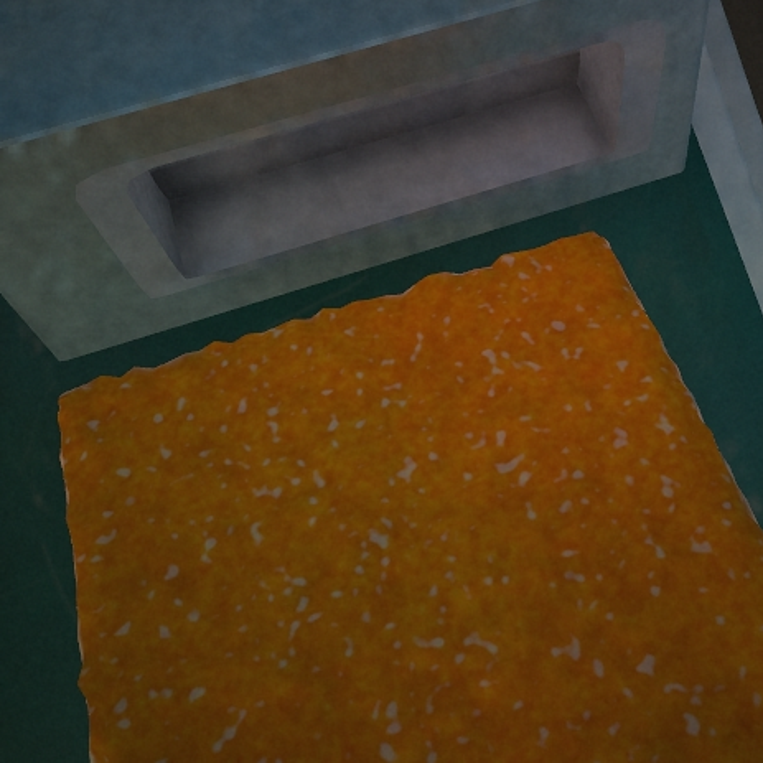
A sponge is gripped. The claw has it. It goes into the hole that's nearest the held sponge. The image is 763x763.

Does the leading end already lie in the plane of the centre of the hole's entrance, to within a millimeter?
no
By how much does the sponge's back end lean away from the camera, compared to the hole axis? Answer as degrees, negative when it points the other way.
-4
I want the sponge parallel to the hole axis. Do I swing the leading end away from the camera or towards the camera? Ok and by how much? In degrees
towards, 4 degrees
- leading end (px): (354, 347)
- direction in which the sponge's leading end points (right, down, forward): [-0.33, -0.78, 0.54]
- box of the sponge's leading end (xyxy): [64, 228, 600, 452]
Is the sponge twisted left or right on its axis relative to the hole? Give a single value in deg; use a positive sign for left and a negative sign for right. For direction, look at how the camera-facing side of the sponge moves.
-1
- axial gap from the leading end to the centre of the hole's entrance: 28.5 mm
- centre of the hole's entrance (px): (395, 162)
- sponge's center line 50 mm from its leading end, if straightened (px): (475, 728)
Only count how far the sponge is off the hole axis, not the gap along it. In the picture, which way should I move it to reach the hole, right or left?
right
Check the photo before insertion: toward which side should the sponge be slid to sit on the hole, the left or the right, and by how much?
The right, 13.5 mm
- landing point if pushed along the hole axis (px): (304, 188)
